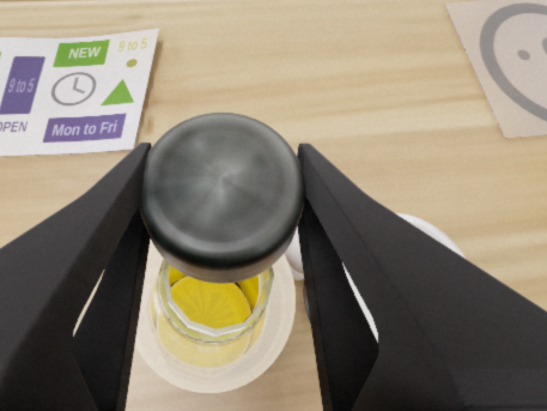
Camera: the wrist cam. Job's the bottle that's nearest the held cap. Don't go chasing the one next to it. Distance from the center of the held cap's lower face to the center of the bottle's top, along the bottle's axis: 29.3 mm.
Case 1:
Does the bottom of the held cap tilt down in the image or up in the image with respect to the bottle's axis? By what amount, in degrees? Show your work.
Bottom at (221, 205)
10 mm back along its center line: (221, 190)
If it were straight, that would be at (224, 193)
The difference has a component of 2.4 px up in the image
At about 3.73 px/mm, that's 2.4 / 3.73 = 0.6 mm
Its tail end leans asin(0.6 / 10) = 3° that way, so its bottom points down in the image
Answer: 3° down
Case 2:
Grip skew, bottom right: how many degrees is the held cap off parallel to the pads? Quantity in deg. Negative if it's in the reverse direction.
+1
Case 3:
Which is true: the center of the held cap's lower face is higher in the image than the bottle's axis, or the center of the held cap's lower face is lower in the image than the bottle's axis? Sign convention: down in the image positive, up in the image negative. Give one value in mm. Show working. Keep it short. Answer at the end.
Bottom at (221, 205), bottle at (218, 272)
Gap along the axis ≈ 29.3 mm
Pushed straight on, it lands at (216, 233)
Its miss has a component of 39.4 px up in the image
Scale that way ≈ 3.1 px/mm
Offset = 39.4 / 3.1 = 12.7 mm
Answer: -12.7
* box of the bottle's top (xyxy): [163, 218, 273, 333]
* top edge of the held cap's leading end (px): (222, 139)
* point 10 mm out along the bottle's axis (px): (220, 266)
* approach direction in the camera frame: [-0.06, 0.47, 0.88]
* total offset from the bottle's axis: 12.7 mm
